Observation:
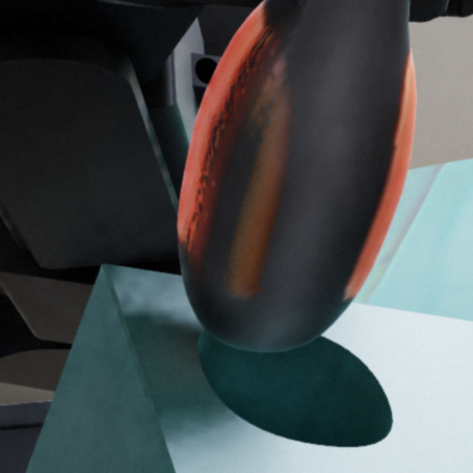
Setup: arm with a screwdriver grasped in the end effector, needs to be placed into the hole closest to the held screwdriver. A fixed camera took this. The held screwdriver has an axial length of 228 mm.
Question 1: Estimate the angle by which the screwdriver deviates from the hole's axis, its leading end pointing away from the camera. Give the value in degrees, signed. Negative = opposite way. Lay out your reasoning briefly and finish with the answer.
If it were straight, the screwdriver would be seen about 60° from end-on
It's seen about 54° from end-on
Its tail end leans 60 - 54 = 6° toward the camera, so its leading end points away from the camera
Answer: +6

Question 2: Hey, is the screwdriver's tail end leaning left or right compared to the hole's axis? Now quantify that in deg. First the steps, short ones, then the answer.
Leading end at (249, 324)
50 mm back along its center line: (325, 55)
If it were straight, that would be at (362, 52)
The difference has a component of 31.4 px left
At about 6.87 px/mm, that's 31.4 / 6.87 = 4.6 mm
Its tail end leans asin(4.6 / 50) = 5° that way, so its leading end points right
Answer: left, 5 degrees

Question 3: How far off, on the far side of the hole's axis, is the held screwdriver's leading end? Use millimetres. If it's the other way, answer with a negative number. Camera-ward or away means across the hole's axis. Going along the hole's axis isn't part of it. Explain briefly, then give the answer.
Leading end at (249, 324), hole at (295, 381)
Gap along the axis ≈ 4.6 mm
Pushed straight in, it lands at (239, 347)
Its miss has a component of 9.5 px away from the camera
Scale that way ≈ 3.24 px/mm
Offset = 9.5 / 3.24 = 2.9 mm
Answer: +2.9

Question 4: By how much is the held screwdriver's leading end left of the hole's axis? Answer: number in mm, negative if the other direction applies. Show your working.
Leading end at (249, 324), hole at (295, 381)
Gap along the axis ≈ 4.6 mm
Pushed straight in, it lands at (239, 347)
Its miss has a component of 64.8 px left
Scale that way ≈ 6.31 px/mm
Offset = 64.8 / 6.31 = 10.3 mm
Answer: +10.3

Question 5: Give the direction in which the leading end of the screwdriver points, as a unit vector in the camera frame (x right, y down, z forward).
[-0.24, 0.78, 0.57]

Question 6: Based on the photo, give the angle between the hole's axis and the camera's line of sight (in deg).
59 degrees
